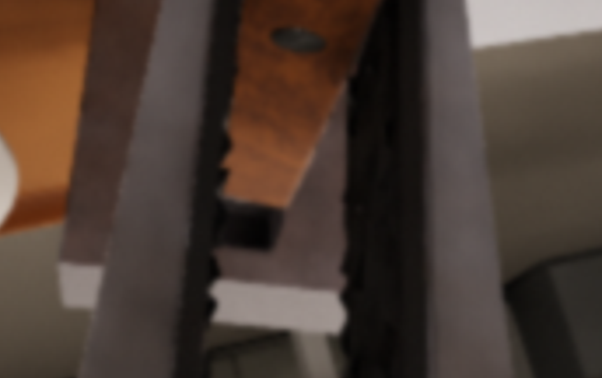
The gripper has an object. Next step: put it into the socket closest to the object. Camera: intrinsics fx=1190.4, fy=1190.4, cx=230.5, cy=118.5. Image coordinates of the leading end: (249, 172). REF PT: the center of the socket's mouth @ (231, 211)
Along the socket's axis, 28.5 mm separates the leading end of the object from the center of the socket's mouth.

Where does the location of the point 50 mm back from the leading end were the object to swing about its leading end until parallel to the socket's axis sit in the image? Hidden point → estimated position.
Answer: (300, 29)

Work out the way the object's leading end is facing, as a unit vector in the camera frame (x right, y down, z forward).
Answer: [-0.09, 0.34, 0.94]

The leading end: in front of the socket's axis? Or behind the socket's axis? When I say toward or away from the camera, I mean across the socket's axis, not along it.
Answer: In front

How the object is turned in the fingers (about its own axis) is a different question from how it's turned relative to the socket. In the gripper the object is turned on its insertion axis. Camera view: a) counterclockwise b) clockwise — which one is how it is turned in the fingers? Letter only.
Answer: b

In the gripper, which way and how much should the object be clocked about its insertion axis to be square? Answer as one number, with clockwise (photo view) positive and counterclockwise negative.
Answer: -5°

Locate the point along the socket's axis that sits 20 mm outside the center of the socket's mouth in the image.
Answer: (244, 175)

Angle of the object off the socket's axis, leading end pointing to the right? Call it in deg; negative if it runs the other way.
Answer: 0

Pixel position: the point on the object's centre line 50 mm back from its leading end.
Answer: (294, 40)

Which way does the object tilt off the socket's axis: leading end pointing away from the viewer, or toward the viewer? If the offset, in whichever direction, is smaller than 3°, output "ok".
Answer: ok

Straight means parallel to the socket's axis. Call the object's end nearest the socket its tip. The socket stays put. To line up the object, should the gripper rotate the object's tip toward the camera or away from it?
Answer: Rotate the tip 2° toward the camera.
